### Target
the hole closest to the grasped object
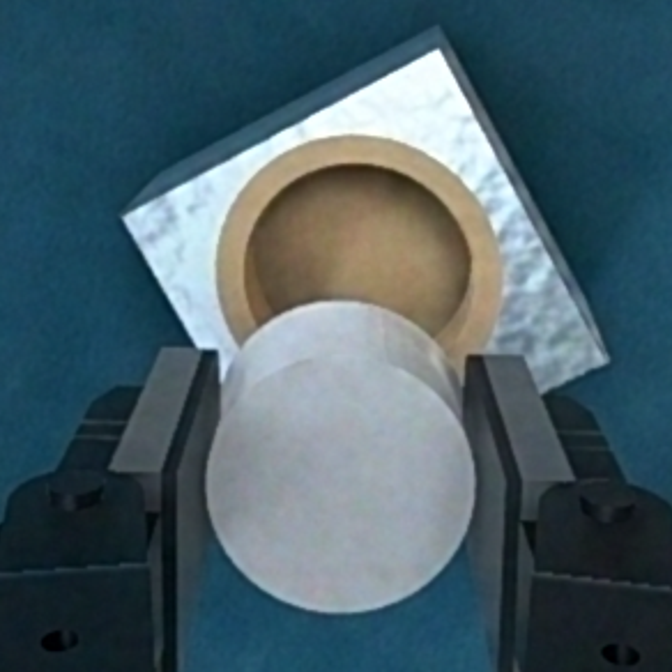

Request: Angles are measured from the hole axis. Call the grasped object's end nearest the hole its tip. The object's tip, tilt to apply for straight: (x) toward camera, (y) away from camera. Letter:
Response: x
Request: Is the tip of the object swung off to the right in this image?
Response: No.
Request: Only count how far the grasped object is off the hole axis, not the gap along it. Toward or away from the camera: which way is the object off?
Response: Away from the camera
